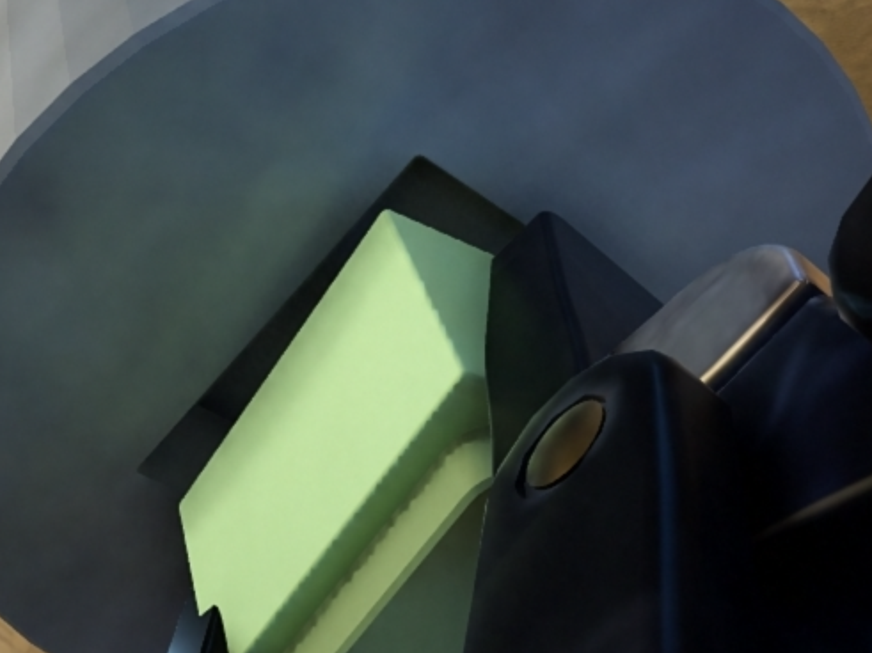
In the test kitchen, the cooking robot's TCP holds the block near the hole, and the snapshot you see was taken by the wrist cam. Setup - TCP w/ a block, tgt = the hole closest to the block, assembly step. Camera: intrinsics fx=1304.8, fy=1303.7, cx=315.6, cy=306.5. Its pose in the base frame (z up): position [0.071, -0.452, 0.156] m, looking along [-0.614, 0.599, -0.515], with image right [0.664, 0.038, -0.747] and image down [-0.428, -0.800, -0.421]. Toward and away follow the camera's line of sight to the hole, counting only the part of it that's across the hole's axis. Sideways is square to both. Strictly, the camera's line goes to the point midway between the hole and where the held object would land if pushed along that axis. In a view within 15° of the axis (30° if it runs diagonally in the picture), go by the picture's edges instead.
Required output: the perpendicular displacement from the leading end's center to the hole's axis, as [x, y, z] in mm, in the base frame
[-1.4, -0.6, -2.8]
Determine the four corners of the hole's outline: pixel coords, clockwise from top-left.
x=418, y=152, x=708, y=348, x=436, y=601, x=134, y=471
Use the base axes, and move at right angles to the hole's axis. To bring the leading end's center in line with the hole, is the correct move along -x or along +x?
-x
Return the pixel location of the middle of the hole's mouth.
x=428, y=408
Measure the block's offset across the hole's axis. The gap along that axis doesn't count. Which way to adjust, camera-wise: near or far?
Far.
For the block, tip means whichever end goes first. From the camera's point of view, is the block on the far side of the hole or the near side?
The near side
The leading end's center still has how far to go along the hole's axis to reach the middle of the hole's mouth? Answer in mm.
5 mm
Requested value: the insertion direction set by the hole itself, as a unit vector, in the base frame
[-0.37, 0.93, 0.00]
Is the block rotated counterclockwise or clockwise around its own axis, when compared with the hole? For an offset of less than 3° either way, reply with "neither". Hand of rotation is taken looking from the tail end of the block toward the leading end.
Counterclockwise
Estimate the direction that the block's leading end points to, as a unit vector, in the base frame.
[-0.37, 0.93, 0.00]
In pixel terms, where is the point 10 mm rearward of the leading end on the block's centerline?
x=470, y=506
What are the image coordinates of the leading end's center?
x=433, y=421
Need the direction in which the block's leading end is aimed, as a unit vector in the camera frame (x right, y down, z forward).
[-0.21, -0.58, 0.79]
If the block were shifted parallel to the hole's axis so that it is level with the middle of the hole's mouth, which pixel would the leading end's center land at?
x=417, y=383
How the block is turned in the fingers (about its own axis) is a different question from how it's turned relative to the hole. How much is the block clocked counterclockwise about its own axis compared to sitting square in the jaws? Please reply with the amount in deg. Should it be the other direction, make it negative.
8
